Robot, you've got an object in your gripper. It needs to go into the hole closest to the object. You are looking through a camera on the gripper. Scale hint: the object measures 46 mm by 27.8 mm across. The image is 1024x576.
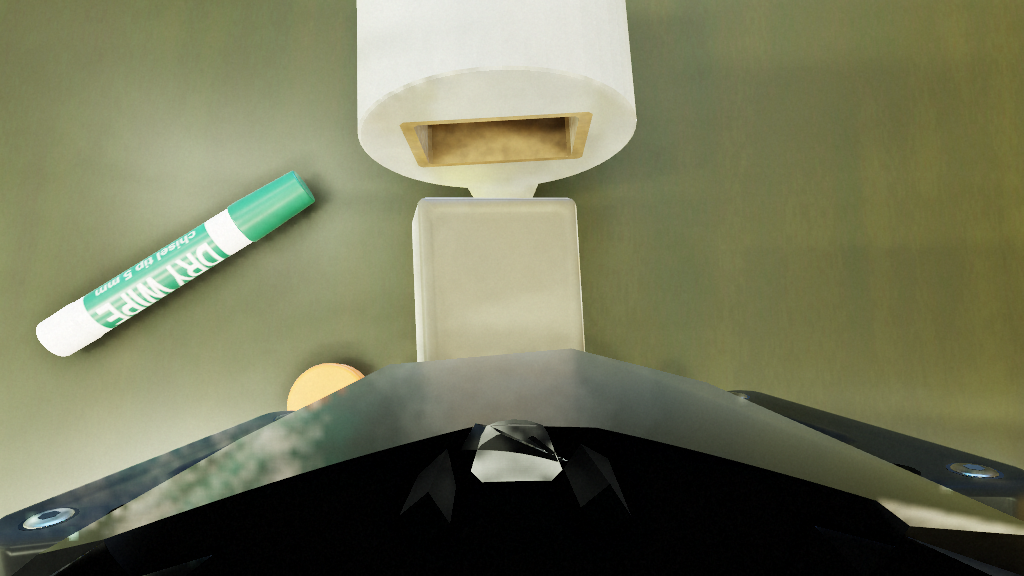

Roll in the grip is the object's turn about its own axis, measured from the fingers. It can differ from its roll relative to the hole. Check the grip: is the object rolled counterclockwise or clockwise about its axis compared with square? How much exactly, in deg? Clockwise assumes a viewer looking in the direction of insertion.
13 degrees clockwise
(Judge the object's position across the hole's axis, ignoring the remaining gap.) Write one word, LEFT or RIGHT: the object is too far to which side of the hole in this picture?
LEFT
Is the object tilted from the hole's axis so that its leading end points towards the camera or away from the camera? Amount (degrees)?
6 degrees towards
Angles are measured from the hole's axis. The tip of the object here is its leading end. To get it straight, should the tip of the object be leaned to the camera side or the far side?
Lean it 6° to the far side.
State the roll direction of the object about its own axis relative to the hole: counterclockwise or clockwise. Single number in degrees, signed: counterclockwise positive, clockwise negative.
-14
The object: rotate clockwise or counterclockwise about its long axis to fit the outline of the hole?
Counterclockwise
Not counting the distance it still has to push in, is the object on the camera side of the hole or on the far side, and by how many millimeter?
On the far side, 2.7 mm.
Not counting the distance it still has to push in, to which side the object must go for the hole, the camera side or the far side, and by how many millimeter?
To the camera side, 2.7 mm.
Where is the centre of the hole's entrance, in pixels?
(498, 142)
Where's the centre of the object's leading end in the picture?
(490, 207)
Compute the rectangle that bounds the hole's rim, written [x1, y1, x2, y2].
[412, 116, 579, 164]
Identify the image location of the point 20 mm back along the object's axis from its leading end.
(493, 272)
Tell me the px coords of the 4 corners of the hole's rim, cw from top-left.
(412, 125), (579, 116), (571, 156), (429, 164)
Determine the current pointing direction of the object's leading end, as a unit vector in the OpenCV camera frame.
[-0.05, -1.00, 0.07]
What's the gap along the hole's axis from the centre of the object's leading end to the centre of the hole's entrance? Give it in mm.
19.8 mm
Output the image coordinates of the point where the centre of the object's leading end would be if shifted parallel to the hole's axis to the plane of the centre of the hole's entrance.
(487, 146)
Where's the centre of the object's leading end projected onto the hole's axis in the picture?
(501, 204)
